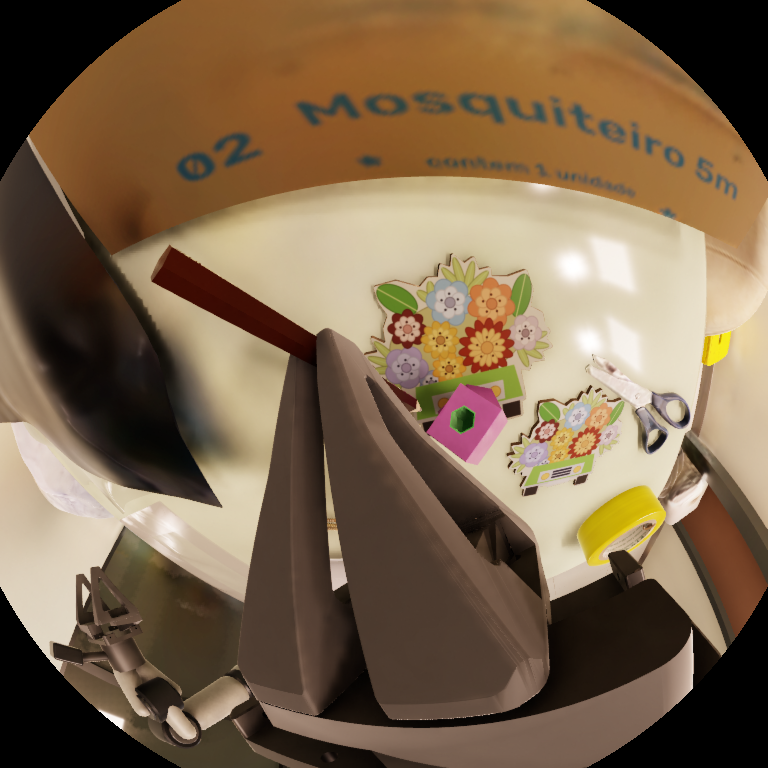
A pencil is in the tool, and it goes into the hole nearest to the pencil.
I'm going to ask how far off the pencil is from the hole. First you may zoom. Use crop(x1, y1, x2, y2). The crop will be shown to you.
crop(360, 340, 510, 490)
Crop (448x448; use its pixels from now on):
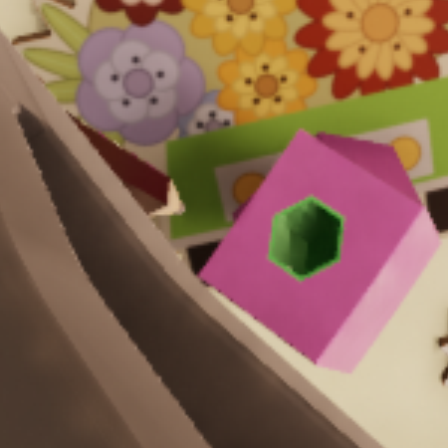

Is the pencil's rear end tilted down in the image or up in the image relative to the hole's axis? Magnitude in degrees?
Down, 1°

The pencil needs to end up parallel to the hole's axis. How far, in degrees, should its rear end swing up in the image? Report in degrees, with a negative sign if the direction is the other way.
1

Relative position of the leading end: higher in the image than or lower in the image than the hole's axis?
Higher

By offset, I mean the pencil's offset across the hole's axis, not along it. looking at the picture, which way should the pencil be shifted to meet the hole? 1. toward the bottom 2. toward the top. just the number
1
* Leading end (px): [182, 210]
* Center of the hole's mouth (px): [306, 238]
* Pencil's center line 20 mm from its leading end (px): [131, 181]
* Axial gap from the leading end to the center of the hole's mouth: 5 mm
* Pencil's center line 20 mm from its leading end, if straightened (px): [130, 178]
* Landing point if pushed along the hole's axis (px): [193, 216]
